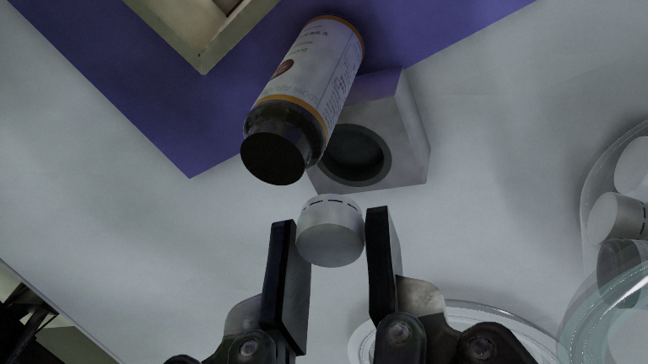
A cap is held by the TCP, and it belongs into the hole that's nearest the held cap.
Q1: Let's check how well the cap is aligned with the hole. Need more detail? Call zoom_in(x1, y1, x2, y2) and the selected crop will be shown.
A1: zoom_in(240, 80, 430, 270)
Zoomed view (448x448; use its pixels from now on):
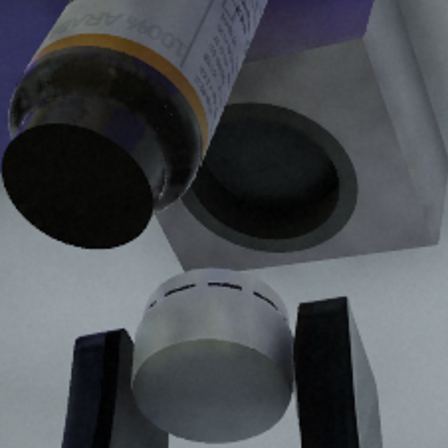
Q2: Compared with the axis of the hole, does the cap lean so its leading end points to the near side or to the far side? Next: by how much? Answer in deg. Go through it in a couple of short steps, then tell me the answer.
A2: If it were straight, the cap would be seen about 48° from end-on
It's seen about 46° from end-on
Its back end leans 48 - 46 = 2° to the near side, so its leading end points to the far side
Answer: 2° to the far side
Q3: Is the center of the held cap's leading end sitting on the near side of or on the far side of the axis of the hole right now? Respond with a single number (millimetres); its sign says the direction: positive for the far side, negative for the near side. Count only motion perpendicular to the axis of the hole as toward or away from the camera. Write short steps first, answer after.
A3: Leading end at [216, 321], hole at [263, 181]
Gap along the axis ≈ 34.6 mm
Pushed straight in, it lands at [266, 169]
Its miss has a component of 12.1 px to the near side
Scale that way ≈ 4.71 px/mm
Offset = 12.1 / 4.71 = 2.6 mm
Answer: -2.6
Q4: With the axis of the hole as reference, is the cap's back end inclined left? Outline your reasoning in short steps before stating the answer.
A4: Leading end at [216, 321]
10 mm back along its center line: [212, 374]
If it were straight, that would be at [198, 374]
The difference has a component of 13.3 px right
At about 7.46 px/mm, that's 13.3 / 7.46 = 1.8 mm
Its back end leans asin(1.8 / 10) = 10° that way, so its leading end points left
Answer: no
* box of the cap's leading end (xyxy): [143, 267, 289, 370]
